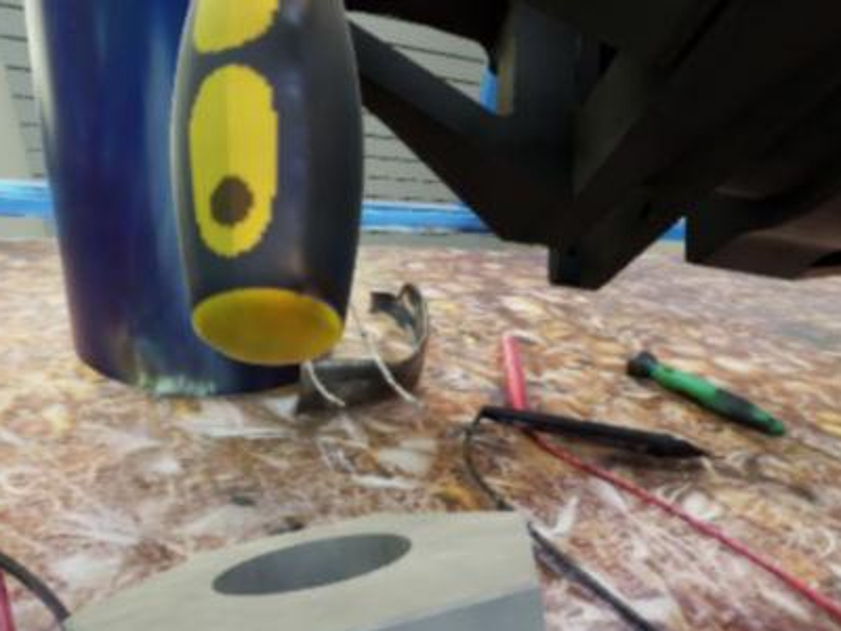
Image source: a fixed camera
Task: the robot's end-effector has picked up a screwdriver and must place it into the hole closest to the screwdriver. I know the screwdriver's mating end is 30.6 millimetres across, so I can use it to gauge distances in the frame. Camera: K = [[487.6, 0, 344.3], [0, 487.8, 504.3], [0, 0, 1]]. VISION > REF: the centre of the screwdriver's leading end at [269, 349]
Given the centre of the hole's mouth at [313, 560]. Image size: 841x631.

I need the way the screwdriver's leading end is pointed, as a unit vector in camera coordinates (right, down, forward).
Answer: [0.01, 0.99, -0.11]
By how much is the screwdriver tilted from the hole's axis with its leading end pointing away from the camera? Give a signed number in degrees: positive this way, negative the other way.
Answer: -13
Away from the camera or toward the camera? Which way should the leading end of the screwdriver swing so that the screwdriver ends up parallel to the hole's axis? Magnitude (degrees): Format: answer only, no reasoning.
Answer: away, 13 degrees
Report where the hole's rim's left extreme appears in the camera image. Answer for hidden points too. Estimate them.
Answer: [212, 581]
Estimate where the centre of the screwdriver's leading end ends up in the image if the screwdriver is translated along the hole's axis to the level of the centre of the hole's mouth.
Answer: [311, 555]
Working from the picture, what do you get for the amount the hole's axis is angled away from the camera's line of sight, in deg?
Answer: 77 degrees
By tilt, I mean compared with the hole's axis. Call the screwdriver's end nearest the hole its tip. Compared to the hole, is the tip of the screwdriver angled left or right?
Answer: Left.
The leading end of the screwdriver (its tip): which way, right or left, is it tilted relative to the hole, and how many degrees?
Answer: Left, 11°
